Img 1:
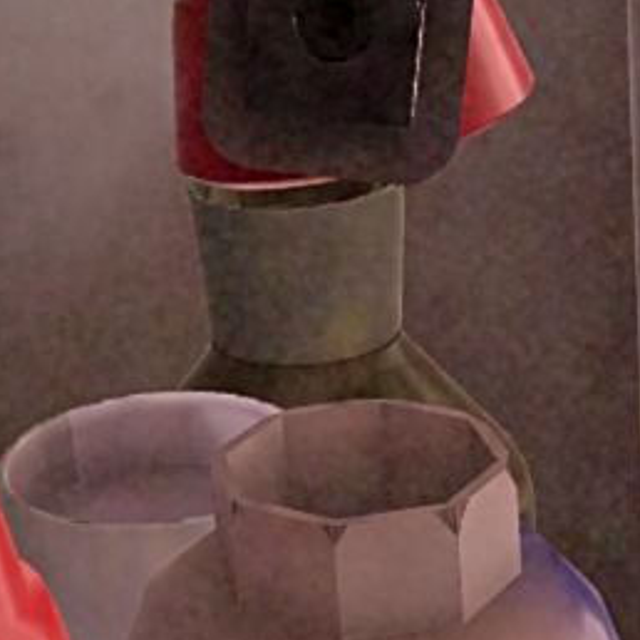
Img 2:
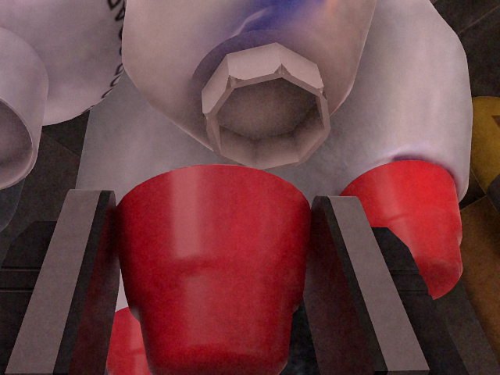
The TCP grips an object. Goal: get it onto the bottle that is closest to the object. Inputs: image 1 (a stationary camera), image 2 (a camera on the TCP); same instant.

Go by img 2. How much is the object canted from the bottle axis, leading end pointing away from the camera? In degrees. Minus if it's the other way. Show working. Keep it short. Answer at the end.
Leading end at [213, 221]
20 mm back along its center line: [217, 328]
If it were straight, that would be at [219, 317]
The difference has a component of 11.5 px further from the camera
At about 3.51 px/mm, that's 11.5 / 3.51 = 3.3 mm
Its tail end leans asin(3.3 / 20) = 9° that way, so its leading end points nearer to the camera
Answer: -9
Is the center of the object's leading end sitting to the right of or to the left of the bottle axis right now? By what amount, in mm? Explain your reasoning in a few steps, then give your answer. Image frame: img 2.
Leading end at [213, 221], bottle at [269, 127]
Gap along the axis ≈ 28.1 mm
Pushed straight on, it lands at [207, 124]
Its miss has a component of 60.9 px to the left
Scale that way ≈ 4.6 px/mm
Offset = 60.9 / 4.6 = 13.2 mm
Answer: Left, 13.2 mm
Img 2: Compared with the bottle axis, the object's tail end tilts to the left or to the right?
Left
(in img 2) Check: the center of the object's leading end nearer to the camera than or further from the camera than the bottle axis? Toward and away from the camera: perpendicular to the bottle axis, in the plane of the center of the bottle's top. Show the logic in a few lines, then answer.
Img 2: leading end at [213, 221], bottle at [269, 127]
Img 1: leading end at [355, 127], bottle at [359, 457]
Let g be the gap along the axis, d the offset away from img 2's camera, and s the offset to the right in img 2
s ≈ -13.2 mm
In img 2 it looks 14.5 mm out along the axis: 0.63 g + 0.78 d + 0.07 s = 14.5
In img 1 it looks 31.2 mm out along the axis: 0.91 g - 0.03 d - 0.42 s = 31.2
Solving: g = 28.1 mm, d = -2.9 mm
Answer: Nearer
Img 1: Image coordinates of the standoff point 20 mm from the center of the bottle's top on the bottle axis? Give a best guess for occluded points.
[345, 255]
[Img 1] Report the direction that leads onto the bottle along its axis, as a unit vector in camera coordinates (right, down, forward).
[0.09, 0.96, 0.26]
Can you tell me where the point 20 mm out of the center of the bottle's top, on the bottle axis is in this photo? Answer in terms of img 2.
[281, 191]
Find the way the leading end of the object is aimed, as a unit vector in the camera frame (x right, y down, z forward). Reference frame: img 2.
[-0.07, -0.81, 0.59]
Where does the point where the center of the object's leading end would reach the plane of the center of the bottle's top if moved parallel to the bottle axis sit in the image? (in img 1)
[373, 399]
